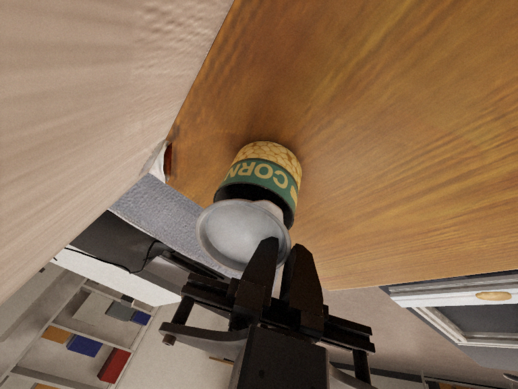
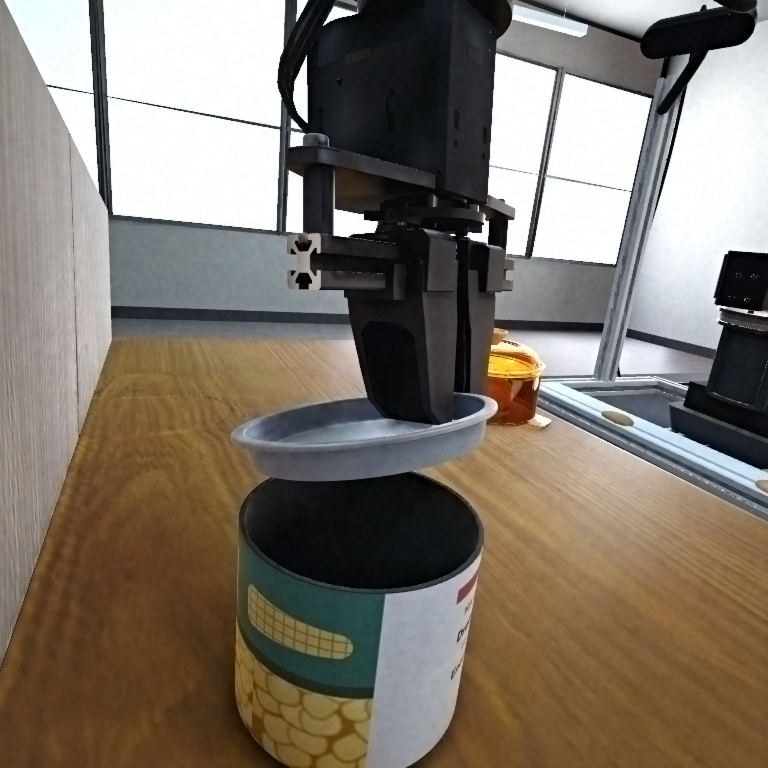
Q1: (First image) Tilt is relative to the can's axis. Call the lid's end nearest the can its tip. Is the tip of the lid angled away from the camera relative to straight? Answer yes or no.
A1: yes

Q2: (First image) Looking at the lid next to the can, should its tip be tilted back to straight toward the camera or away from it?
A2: Its tip should be tilted back toward the camera.
